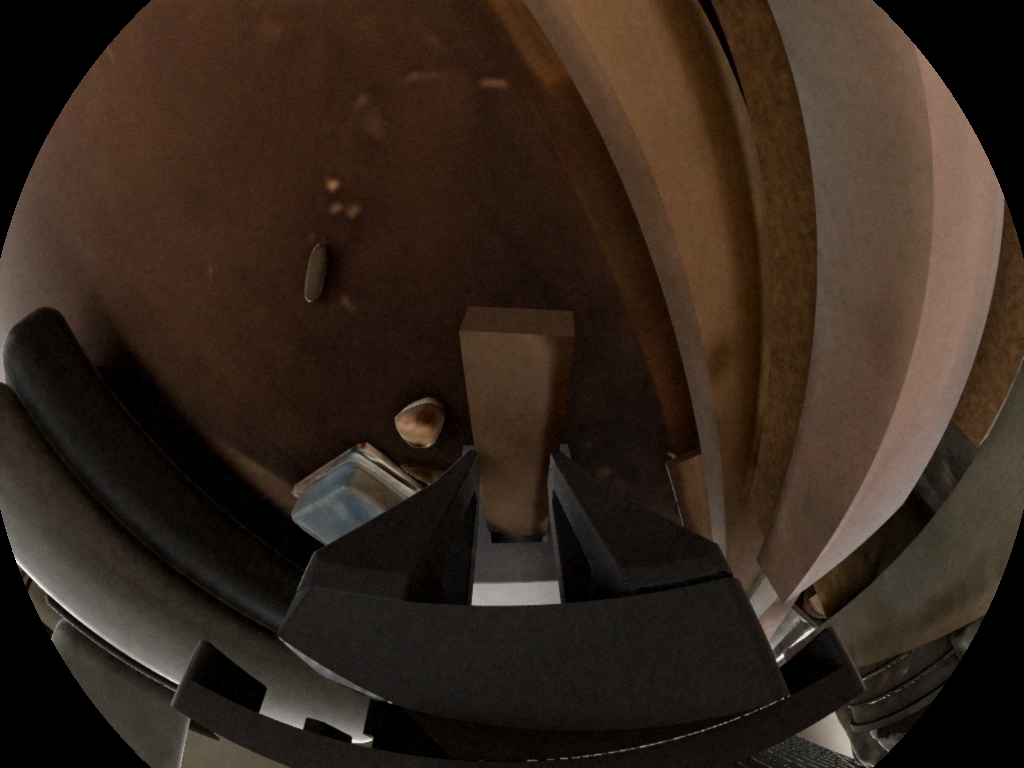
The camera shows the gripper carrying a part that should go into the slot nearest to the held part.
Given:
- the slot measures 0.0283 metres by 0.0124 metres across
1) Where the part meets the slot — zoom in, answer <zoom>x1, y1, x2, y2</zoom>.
<zoom>340, 310, 630, 600</zoom>
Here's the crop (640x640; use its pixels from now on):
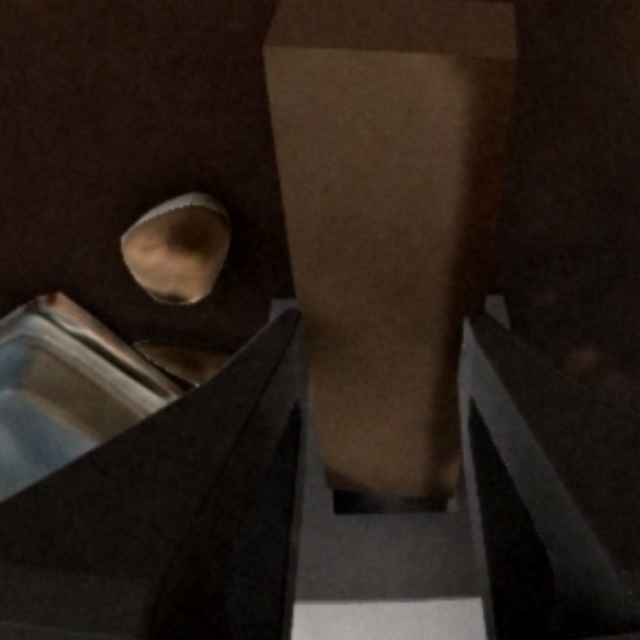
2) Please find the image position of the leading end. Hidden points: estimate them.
(392, 471)
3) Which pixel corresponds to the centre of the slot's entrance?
(393, 490)
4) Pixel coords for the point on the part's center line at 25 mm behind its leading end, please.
(392, 416)
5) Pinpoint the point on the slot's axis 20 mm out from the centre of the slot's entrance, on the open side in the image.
(395, 439)
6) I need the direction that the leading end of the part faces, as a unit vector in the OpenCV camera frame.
[0.01, 0.73, 0.68]
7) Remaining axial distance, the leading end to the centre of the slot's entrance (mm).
9 mm
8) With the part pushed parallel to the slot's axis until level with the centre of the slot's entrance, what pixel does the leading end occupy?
(391, 492)
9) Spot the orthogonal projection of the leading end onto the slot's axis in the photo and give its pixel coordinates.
(394, 469)
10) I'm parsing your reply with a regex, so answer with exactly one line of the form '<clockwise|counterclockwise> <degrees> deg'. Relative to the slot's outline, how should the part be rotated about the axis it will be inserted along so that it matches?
counterclockwise 8 deg
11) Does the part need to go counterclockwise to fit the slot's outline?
Yes
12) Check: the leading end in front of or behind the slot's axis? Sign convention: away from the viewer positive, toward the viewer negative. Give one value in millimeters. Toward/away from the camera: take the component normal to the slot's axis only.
-1
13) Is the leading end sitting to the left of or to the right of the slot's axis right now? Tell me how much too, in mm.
0 mm
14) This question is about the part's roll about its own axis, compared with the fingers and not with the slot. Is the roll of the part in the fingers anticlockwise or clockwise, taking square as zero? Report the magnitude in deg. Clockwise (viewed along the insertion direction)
7 deg clockwise
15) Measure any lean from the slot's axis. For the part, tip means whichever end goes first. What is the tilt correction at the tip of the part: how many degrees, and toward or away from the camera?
9° toward the camera
